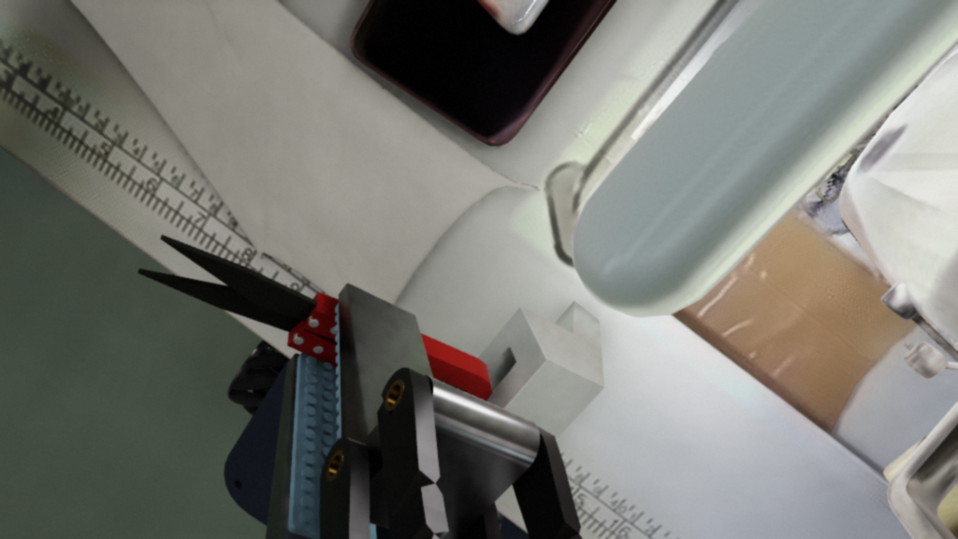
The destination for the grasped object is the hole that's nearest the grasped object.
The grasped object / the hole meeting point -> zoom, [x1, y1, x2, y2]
[400, 340, 550, 490]
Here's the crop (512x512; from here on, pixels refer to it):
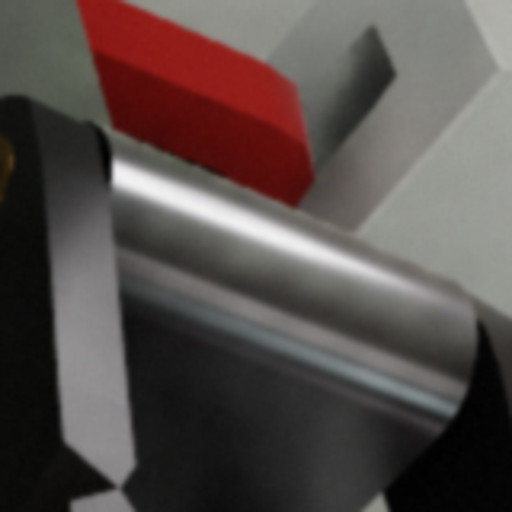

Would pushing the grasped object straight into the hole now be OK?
No. Twist the grasped object 11.7 degrees anticlockwise, as seen from its tail end. Shift the grasped object 6.9 mm toward the top of the picture. Then slide it straight in.

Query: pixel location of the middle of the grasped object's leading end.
[284, 180]

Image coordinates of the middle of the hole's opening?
[324, 119]

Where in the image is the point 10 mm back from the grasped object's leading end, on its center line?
[204, 147]

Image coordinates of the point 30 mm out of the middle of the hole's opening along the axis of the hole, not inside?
[73, 7]

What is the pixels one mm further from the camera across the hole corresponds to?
5.6

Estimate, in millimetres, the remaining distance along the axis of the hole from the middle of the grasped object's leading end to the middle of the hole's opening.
1.3 mm

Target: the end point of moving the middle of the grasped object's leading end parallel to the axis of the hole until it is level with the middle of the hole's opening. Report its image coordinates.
[295, 184]

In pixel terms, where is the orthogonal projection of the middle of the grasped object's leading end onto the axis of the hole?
[314, 115]
